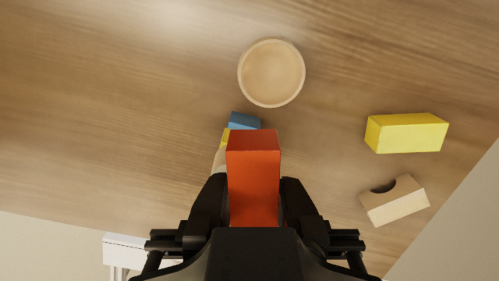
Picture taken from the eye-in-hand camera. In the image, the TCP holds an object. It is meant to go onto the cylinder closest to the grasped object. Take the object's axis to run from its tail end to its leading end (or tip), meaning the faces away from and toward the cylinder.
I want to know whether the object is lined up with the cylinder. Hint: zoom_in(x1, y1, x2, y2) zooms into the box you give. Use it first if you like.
zoom_in(200, 110, 340, 250)
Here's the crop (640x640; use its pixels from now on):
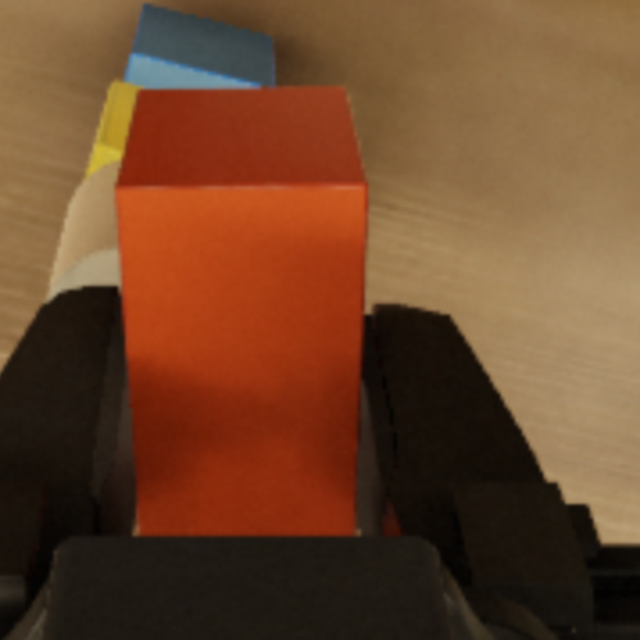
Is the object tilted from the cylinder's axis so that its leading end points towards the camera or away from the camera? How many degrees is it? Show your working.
If it were straight, the object would be seen about 34° from end-on
It's seen about 32° from end-on
Its tail end leans 34 - 32 = 2° towards the camera, so its leading end points away from the camera
Answer: 2° away
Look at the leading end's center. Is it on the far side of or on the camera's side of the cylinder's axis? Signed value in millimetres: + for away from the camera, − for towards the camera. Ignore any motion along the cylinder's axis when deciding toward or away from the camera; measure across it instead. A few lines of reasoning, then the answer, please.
Leading end at (243, 275), cylinder at (137, 327)
Gap along the axis ≈ 1.6 mm
Pushed straight on, it lands at (243, 269)
Its miss has a component of 65.3 px towards the camera
Scale that way ≈ 5.41 px/mm
Offset = 65.3 / 5.41 = 12.1 mm
Answer: -12.1
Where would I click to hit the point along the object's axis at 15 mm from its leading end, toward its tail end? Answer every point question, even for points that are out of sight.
(245, 334)
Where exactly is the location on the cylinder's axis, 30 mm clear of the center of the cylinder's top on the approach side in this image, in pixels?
(118, 466)
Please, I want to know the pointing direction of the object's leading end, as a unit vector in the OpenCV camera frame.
[0.00, -0.42, 0.91]
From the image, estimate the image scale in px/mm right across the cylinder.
6.4
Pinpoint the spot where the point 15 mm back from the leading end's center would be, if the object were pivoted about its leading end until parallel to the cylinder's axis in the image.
(244, 336)
